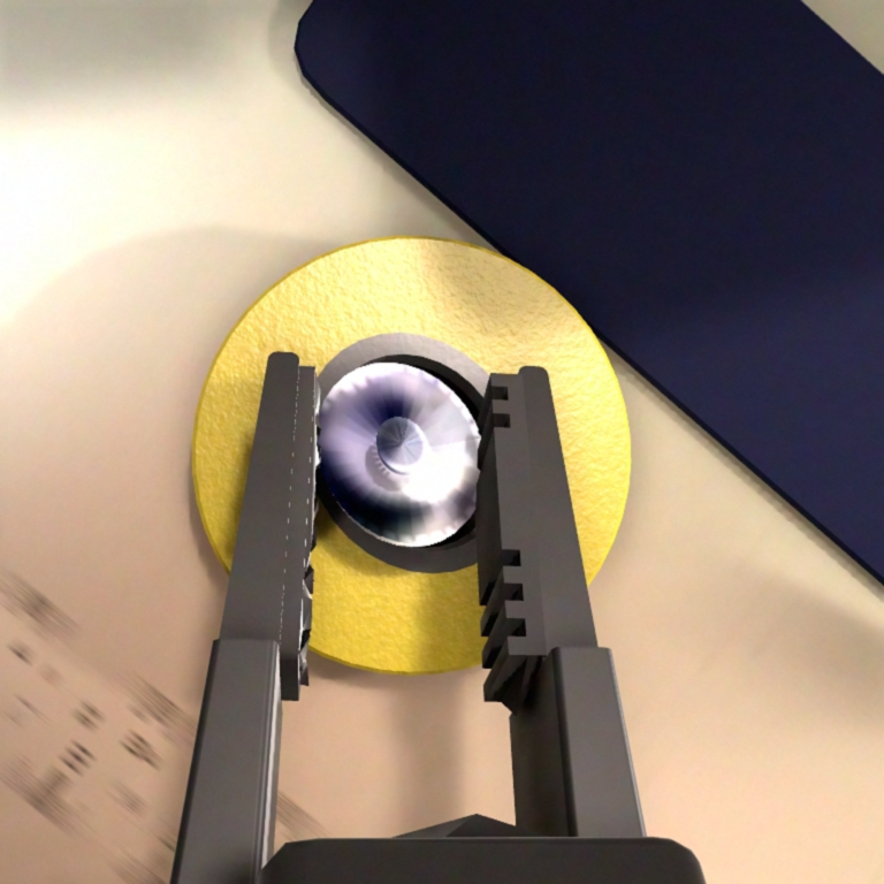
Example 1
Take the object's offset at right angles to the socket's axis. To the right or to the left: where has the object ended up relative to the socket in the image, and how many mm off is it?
To the left, 2.8 mm
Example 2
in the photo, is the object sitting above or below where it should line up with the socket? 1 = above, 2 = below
2
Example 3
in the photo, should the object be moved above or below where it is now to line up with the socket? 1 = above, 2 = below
1
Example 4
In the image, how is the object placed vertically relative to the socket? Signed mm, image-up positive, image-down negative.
-1.6 mm
